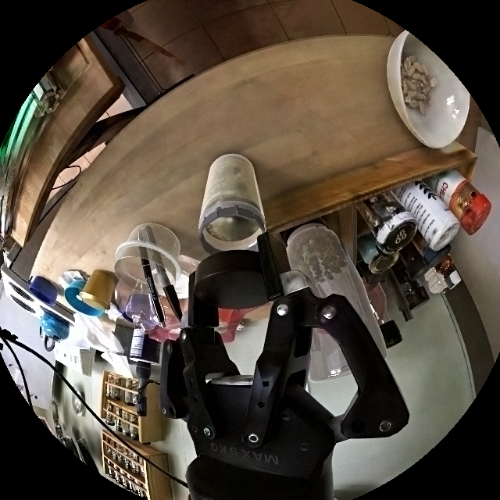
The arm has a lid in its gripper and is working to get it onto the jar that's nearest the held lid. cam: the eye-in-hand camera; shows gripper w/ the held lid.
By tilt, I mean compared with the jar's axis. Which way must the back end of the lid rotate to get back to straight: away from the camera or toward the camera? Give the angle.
Toward the camera, 3.0°

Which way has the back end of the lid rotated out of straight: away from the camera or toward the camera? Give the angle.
Away from the camera, 3.0°

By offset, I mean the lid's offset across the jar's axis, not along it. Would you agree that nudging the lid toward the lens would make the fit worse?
No

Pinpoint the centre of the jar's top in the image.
[232, 241]

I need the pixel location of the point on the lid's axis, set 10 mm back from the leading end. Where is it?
[237, 289]

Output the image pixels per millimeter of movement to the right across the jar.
1.5

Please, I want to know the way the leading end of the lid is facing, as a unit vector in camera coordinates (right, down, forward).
[-0.06, -0.78, 0.63]

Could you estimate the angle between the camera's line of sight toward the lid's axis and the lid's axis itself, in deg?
58.6

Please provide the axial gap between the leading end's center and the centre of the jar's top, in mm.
23.0

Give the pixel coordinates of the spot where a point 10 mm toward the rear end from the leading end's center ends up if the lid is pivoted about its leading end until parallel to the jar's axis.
[238, 288]

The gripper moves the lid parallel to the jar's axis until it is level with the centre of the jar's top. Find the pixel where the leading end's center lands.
[236, 248]

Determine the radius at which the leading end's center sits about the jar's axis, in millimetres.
7.6
